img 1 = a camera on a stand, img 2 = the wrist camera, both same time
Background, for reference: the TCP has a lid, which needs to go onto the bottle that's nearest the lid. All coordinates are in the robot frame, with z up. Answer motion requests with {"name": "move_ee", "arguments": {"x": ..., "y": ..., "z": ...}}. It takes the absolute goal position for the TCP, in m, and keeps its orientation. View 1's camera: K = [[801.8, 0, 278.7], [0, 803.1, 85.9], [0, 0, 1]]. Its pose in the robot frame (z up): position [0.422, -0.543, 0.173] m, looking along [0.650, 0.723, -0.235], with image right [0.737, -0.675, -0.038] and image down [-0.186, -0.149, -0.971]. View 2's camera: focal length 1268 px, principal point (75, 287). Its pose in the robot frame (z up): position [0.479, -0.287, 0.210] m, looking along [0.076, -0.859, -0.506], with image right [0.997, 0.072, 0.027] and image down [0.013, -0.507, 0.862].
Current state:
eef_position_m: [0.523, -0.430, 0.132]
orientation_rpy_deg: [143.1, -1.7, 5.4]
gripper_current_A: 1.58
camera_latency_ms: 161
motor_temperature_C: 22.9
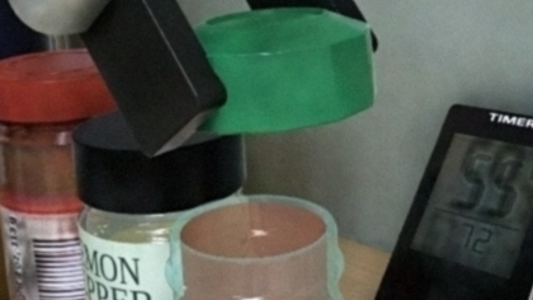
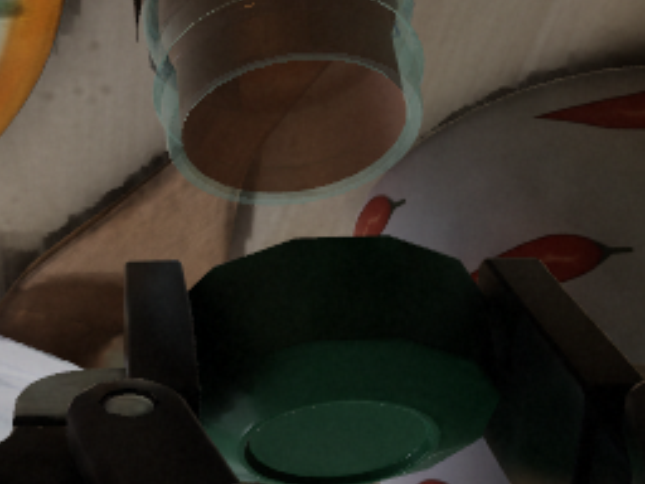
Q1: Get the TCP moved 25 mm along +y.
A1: {"name": "move_ee", "arguments": {"x": 0.523, "y": -0.405, "z": 0.132}}

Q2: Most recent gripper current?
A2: 1.58 A

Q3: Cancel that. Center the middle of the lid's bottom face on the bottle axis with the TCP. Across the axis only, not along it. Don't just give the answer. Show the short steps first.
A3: Now at [0.523, -0.430, 0.132]
Move by [-0.002, 0.006, 0.000]
x: 0.523 - 0.002 = 0.521
y: -0.430 + 0.006 = -0.424
z: 0.132 + 0.000 = 0.132
Final answer: {"name": "move_ee", "arguments": {"x": 0.521, "y": -0.424, "z": 0.132}}
